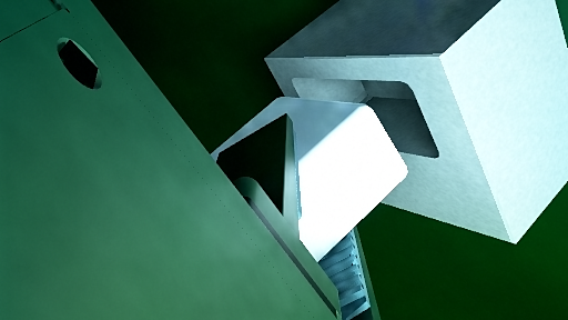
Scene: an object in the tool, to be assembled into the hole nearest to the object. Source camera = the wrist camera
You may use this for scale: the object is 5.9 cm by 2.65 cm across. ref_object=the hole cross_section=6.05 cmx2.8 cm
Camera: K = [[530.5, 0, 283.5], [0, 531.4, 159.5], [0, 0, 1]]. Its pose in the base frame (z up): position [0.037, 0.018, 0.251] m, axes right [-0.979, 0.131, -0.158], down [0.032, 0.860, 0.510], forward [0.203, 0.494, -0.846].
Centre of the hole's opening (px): (357, 114)
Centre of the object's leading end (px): (339, 127)
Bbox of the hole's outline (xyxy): [289, 77, 442, 159]
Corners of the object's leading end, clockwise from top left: (281, 94), (372, 101), (413, 170), (316, 146)
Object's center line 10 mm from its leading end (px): (317, 147)
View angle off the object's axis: 69°
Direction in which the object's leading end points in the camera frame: [0.73, -0.64, 0.25]
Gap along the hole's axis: 9 mm
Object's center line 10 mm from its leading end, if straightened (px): (318, 146)
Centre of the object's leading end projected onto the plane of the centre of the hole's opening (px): (356, 112)
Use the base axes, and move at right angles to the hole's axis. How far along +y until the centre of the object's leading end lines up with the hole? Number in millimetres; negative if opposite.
1
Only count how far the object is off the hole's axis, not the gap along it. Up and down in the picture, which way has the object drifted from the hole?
Up
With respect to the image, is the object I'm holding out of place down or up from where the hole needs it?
up
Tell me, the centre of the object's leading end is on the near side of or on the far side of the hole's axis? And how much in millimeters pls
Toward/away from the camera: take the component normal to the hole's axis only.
0 mm
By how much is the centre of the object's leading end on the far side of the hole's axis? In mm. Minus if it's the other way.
0
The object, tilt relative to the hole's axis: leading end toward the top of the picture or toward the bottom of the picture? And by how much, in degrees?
0°
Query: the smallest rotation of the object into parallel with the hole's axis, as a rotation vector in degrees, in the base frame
[4, -4, -2]
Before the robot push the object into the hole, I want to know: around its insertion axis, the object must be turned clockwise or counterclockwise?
Clockwise
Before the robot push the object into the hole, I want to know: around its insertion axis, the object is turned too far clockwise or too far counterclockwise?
Too far counterclockwise
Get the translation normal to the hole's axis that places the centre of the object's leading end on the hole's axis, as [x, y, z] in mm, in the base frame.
[-0.3, 0.7, 0.0]
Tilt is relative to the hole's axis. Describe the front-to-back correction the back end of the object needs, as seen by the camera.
Leaning toward the camera
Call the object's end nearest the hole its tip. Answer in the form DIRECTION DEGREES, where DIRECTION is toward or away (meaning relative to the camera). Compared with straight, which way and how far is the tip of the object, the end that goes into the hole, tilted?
toward 6
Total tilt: 6°
